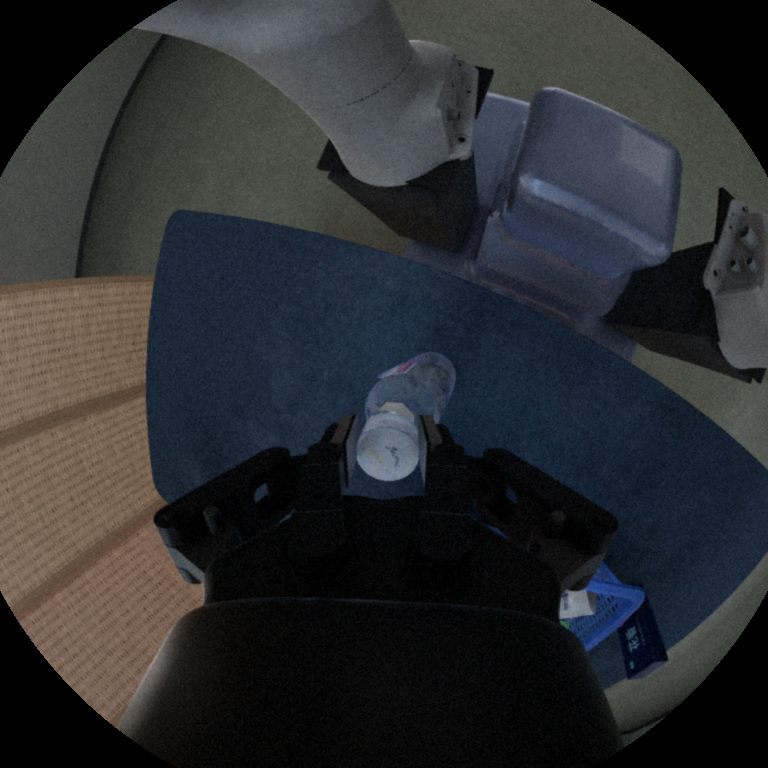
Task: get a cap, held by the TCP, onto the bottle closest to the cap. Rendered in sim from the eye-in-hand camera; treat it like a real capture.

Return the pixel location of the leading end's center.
(390,437)

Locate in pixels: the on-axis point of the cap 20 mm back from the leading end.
(387,454)

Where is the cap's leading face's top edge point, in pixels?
(390,410)

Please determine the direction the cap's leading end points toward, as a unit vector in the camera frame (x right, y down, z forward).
[0.11, -0.29, 0.95]

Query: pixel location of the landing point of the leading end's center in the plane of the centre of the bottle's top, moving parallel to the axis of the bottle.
(393,433)

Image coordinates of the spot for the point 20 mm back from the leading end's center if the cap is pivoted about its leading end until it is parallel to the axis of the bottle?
(379,451)

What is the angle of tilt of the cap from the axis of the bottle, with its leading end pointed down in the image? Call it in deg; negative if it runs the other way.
-3

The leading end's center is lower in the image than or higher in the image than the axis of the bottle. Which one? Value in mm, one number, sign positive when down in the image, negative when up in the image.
+0.7

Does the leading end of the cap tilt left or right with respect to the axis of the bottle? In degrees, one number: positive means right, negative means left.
-12

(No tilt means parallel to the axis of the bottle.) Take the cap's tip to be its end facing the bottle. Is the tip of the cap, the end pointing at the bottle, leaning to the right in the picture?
No

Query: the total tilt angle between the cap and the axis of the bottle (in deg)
12°
